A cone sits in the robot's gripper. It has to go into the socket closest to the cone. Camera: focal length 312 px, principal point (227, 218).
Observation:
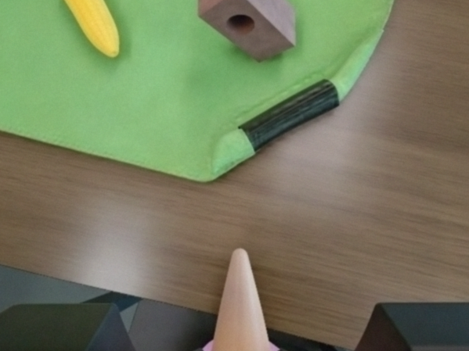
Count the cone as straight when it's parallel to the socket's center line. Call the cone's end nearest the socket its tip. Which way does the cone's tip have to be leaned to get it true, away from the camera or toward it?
Away
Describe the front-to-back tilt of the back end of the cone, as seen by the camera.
Leaning away from the camera
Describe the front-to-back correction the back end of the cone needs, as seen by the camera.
Leaning toward the camera
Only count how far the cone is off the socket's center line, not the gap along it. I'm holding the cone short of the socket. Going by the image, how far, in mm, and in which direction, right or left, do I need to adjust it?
1 mm, left
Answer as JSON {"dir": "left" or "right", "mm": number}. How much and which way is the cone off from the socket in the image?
{"dir": "right", "mm": 1}
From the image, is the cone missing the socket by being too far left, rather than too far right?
No
